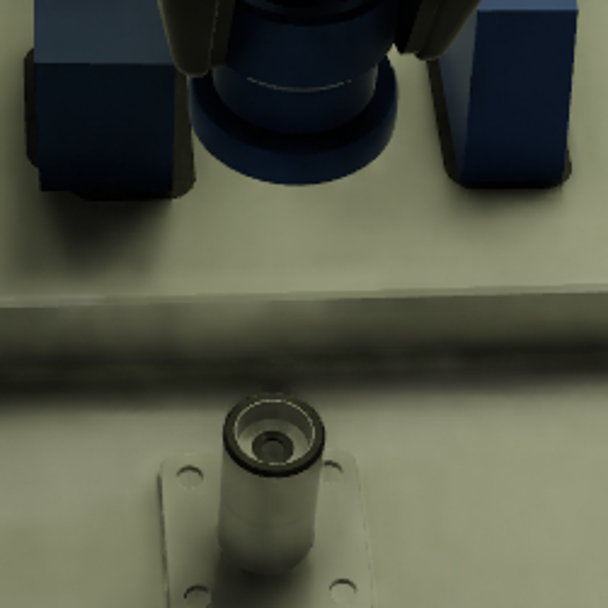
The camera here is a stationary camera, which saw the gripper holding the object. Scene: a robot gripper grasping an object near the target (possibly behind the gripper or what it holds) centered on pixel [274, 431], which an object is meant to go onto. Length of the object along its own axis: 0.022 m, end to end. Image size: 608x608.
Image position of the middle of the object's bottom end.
(292, 114)
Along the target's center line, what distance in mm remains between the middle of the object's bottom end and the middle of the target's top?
31.4 mm
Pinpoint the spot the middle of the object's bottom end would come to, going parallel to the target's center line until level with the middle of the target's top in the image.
(270, 384)
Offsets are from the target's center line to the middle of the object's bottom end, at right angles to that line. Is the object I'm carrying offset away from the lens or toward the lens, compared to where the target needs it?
It's offset away from the lens.
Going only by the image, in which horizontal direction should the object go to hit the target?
Rightward
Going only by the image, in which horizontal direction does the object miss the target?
Leftward
